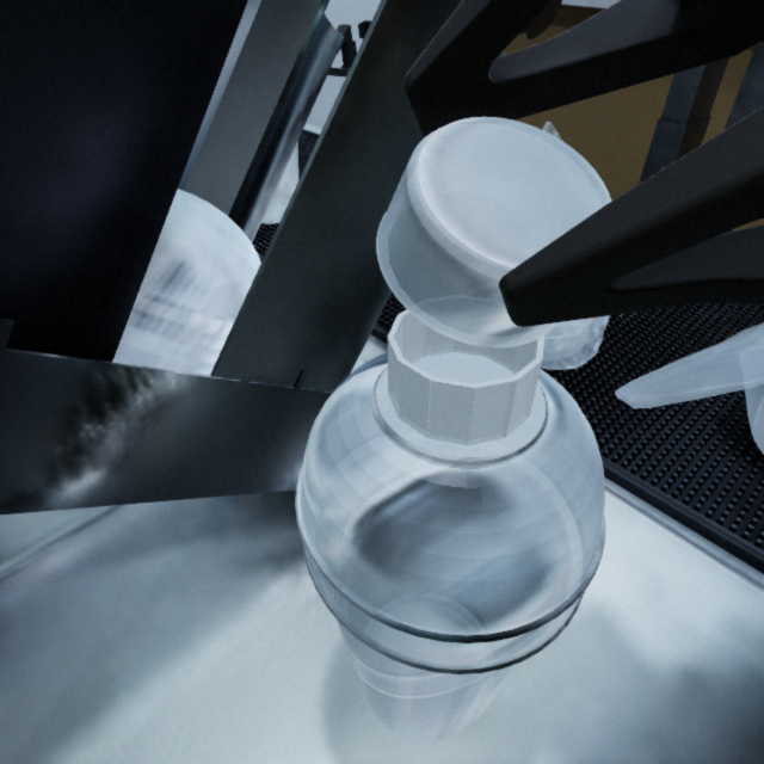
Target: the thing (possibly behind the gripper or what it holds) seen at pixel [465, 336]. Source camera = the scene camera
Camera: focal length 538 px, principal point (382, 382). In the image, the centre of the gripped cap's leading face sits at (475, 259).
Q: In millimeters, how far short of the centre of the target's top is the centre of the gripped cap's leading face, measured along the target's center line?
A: 20.0 mm
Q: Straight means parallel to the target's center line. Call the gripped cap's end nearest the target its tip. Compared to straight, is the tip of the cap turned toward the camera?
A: No
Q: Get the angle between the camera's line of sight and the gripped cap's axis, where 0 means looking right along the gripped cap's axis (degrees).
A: 45
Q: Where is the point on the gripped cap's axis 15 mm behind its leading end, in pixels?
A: (504, 206)
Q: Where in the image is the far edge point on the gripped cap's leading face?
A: (492, 190)
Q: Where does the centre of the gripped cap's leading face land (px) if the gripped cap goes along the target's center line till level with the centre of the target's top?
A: (467, 336)
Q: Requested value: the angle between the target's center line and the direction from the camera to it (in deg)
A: 54
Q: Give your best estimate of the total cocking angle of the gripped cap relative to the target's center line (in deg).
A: 25
